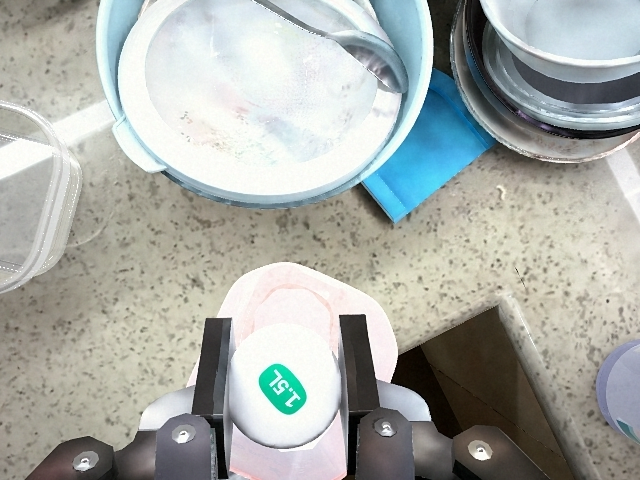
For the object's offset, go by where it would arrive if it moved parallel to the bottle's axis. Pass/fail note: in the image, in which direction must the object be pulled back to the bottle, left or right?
Right
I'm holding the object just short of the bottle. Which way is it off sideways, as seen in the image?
Left.
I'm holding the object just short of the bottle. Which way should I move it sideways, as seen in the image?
Right.
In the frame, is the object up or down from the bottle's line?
It's up from the line in the frame.
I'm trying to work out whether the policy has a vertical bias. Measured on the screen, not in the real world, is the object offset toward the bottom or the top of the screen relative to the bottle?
Top
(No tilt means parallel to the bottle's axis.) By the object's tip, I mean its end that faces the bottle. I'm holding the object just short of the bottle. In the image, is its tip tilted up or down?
Down
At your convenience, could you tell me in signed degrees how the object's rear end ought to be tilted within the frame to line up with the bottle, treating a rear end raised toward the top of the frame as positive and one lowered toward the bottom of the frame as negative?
-2°
